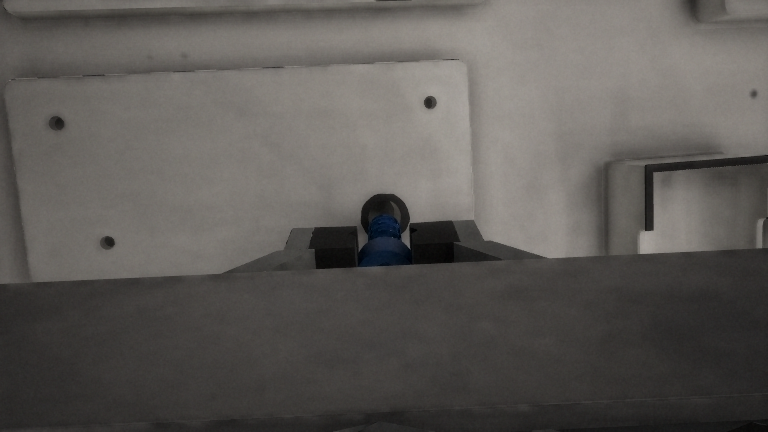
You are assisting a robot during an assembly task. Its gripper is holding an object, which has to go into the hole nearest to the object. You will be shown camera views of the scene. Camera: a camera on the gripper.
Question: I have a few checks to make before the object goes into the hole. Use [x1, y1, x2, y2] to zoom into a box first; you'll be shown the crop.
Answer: [310, 180, 430, 300]
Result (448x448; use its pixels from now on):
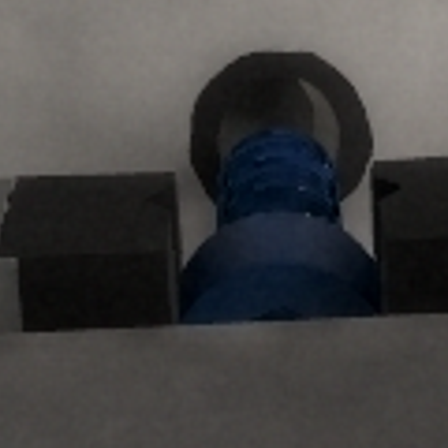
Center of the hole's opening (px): (280, 139)
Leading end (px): (277, 181)
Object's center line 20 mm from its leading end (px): (278, 301)
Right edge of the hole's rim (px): (342, 138)
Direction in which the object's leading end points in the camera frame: [0.00, -0.34, 0.94]
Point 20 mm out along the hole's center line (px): (337, 178)
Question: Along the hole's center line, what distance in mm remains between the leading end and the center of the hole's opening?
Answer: Unclear when looking along the axis: roughly 1 to 18 mm. A side view would settle it.
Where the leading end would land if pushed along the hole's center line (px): (268, 174)
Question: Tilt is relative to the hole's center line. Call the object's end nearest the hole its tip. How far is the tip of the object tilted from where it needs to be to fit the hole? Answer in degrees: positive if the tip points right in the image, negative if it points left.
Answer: +10°
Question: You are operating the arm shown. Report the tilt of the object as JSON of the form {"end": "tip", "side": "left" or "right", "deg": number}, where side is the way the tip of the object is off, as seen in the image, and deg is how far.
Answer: {"end": "tip", "side": "right", "deg": 10}
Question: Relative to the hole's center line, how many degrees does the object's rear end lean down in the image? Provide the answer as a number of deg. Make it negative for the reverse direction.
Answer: 13
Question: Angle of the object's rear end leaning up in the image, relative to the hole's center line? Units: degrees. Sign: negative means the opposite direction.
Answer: -13
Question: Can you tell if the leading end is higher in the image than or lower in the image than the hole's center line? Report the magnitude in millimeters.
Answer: Lower, 2.5 mm
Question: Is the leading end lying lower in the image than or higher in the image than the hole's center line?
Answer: Lower
